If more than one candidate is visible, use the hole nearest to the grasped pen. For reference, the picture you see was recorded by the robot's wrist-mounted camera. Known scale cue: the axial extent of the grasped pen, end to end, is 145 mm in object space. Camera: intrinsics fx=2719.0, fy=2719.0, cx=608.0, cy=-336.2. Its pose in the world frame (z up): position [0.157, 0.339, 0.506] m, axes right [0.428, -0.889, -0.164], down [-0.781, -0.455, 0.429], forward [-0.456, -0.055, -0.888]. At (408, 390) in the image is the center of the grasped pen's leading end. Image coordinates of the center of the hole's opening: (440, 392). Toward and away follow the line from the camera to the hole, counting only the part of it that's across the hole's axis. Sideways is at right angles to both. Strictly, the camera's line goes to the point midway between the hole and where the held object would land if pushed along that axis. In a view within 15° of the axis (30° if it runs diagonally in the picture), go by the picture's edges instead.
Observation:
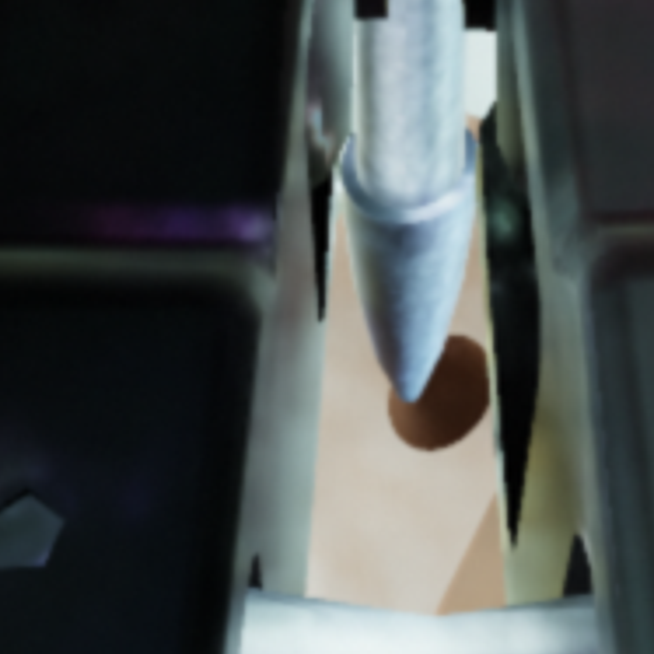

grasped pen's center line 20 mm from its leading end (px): (409, 241)
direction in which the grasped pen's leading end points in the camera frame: [-0.05, 0.72, 0.69]
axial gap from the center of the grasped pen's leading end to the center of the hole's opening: 1.9 mm
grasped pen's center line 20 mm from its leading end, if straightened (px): (292, 292)
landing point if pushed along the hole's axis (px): (418, 399)
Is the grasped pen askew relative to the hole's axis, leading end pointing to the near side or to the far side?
far side
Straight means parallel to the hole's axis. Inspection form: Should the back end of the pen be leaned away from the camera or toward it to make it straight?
The back end should be leaned 11° away from the camera.
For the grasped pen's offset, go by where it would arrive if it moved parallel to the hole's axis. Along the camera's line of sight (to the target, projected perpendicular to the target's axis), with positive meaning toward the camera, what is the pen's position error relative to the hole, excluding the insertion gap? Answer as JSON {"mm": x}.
{"mm": -1.1}
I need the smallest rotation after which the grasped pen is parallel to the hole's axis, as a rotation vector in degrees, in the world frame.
[-2, -15, 21]
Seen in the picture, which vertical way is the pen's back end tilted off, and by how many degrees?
Up, 24°
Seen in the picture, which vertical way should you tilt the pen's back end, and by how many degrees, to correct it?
Down, 24°
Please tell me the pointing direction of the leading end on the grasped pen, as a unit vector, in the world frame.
[-0.90, -0.32, -0.30]
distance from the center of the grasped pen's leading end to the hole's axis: 1.9 mm
